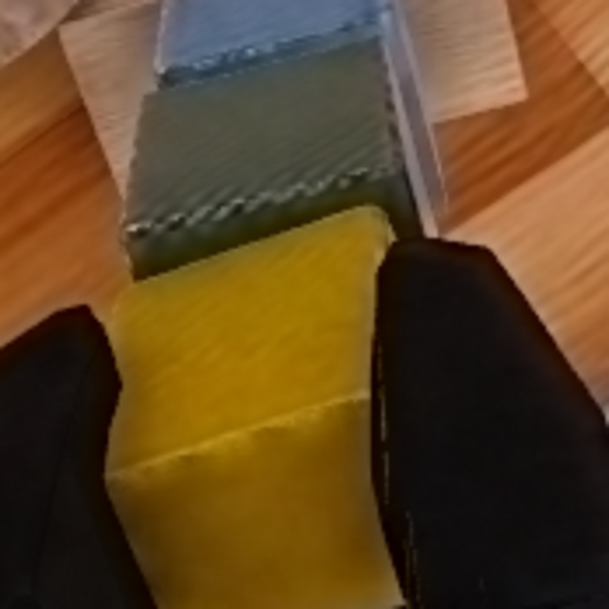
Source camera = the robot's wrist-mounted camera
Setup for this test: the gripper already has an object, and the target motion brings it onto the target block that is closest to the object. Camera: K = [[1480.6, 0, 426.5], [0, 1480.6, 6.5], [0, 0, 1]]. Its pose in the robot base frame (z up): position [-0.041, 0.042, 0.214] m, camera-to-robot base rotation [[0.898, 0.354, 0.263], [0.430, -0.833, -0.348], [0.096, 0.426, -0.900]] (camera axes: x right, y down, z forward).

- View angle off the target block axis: 37 degrees
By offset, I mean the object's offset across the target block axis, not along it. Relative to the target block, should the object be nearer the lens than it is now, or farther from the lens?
Nearer
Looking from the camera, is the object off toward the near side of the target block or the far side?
Far side
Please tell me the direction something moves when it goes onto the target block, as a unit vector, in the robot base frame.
[0.00, 0.00, -1.00]
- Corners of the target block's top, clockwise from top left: (112, 234), (406, 160), (470, 387), (200, 455)
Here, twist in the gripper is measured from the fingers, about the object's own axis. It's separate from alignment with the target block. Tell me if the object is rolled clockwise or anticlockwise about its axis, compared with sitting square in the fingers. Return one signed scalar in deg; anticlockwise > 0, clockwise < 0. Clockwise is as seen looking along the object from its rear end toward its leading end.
6
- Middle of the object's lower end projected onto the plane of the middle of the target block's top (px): (299, 343)
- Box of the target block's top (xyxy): [112, 160, 470, 455]
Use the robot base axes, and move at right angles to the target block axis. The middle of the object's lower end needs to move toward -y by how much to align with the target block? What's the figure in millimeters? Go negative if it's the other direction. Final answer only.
-3.4
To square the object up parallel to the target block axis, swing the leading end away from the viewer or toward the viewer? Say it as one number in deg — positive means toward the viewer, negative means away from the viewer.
1
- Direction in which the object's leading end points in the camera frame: [-0.07, -0.42, 0.91]
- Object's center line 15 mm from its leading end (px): (298, 450)
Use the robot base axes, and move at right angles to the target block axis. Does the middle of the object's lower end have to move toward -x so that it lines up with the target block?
Yes
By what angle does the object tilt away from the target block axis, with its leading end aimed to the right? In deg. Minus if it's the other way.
1
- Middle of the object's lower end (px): (299, 350)
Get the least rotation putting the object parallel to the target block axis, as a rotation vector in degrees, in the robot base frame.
[0, 2, 0]
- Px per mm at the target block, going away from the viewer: 7.9
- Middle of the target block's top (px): (298, 314)
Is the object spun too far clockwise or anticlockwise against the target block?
anticlockwise
